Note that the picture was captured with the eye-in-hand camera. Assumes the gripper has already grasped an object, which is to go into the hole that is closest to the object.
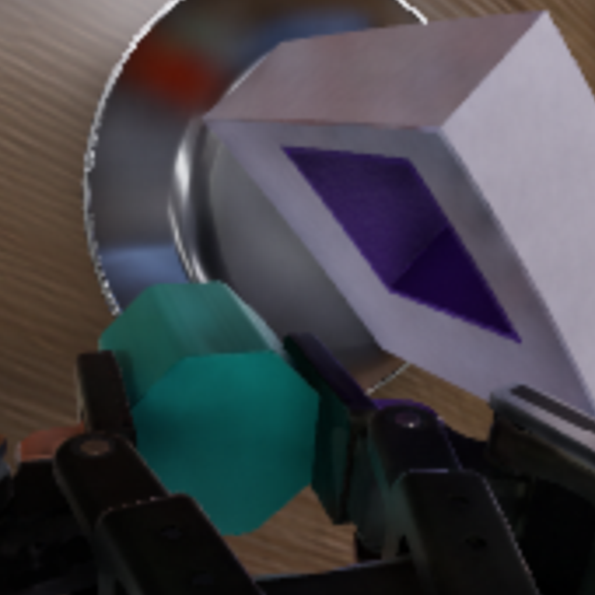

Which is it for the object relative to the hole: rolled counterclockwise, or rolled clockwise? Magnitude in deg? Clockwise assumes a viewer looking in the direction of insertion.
2 degrees counterclockwise
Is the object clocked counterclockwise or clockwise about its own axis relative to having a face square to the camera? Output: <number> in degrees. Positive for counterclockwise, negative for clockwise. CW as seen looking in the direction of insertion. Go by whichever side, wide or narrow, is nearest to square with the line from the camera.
-26
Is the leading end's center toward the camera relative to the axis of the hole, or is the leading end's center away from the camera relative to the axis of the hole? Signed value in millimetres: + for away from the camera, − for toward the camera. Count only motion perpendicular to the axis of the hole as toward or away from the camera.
2.2
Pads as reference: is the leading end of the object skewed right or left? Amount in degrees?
46 degrees right
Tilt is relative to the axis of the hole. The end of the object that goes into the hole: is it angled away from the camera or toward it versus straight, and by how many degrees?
Toward the camera, 12°
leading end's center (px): [270, 336]
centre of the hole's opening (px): [397, 236]
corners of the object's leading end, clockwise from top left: [217, 276], [271, 329], [331, 407], [268, 344]
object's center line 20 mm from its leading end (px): [198, 406]
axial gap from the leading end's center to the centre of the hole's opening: 32.3 mm
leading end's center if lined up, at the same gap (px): [287, 351]
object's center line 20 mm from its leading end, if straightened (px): [198, 407]
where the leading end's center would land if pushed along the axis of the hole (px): [379, 223]
